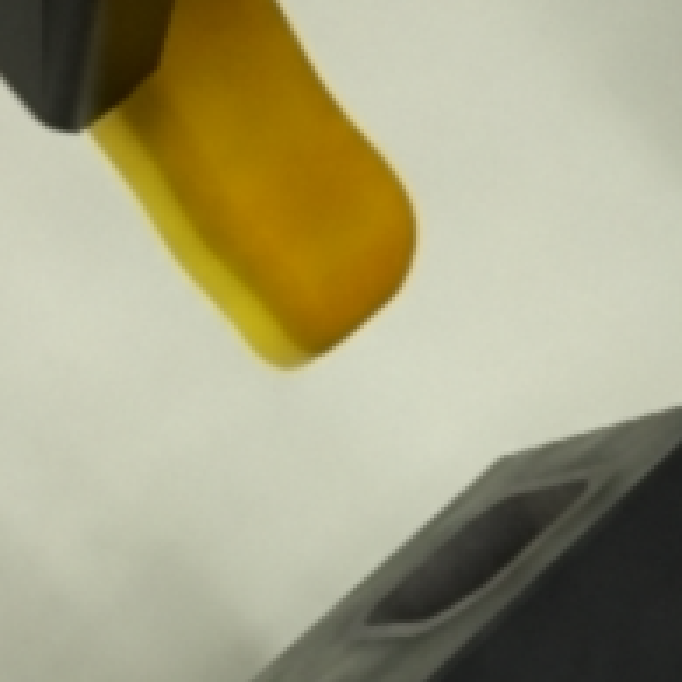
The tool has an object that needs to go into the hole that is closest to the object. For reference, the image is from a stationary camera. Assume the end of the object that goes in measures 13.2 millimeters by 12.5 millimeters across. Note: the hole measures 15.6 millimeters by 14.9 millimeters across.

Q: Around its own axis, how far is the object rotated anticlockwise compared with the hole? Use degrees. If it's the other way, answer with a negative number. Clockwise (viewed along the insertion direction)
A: -9
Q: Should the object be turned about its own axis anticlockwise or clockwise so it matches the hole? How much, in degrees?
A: Anticlockwise, 9°
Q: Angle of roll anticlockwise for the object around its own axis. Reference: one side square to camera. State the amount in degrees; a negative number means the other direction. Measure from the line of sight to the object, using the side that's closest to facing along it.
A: +20
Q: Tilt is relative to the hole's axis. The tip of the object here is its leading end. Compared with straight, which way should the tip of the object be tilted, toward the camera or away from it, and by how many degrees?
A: Toward the camera, 2°
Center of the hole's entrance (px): (471, 554)
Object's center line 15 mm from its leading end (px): (225, 127)
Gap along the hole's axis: 17 mm
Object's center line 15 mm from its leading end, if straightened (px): (218, 133)
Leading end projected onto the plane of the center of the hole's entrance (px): (487, 539)
